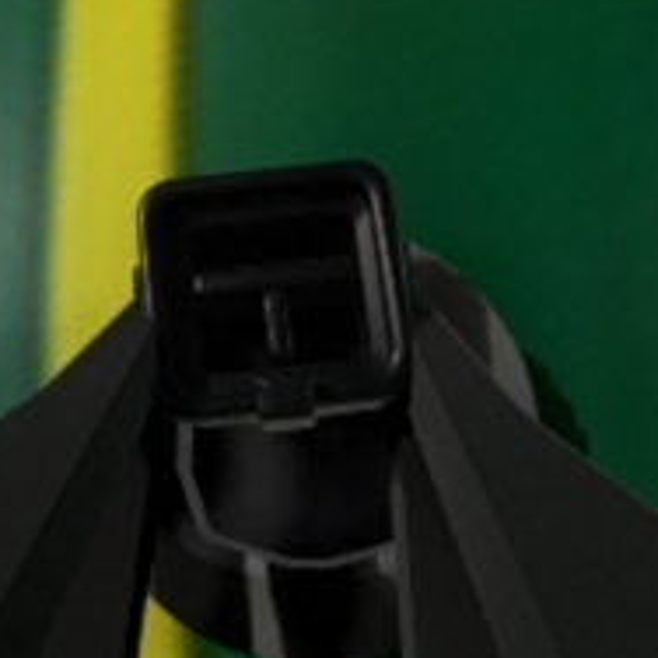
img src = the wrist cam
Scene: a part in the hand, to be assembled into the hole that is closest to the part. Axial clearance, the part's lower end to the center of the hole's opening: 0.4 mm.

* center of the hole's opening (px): (312, 438)
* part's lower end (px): (280, 324)
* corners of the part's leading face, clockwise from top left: (172, 243), (367, 222), (393, 406), (188, 429)
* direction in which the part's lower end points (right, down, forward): [-0.03, 0.40, 0.92]
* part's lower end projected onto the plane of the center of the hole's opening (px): (280, 325)
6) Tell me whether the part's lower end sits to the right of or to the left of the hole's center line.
left
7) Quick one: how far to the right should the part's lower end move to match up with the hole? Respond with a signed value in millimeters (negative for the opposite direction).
+4.5
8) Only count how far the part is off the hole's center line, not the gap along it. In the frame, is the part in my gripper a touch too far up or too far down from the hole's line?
up
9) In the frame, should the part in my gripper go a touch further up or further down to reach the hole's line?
down
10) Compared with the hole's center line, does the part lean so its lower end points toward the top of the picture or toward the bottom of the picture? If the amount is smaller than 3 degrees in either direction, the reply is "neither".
neither
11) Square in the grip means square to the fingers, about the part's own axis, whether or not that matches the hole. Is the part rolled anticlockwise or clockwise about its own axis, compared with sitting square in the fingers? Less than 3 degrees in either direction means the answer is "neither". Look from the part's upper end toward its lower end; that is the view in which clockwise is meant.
anticlockwise
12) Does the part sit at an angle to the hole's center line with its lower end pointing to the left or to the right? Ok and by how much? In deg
1 degree right
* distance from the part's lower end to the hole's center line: 16.2 mm
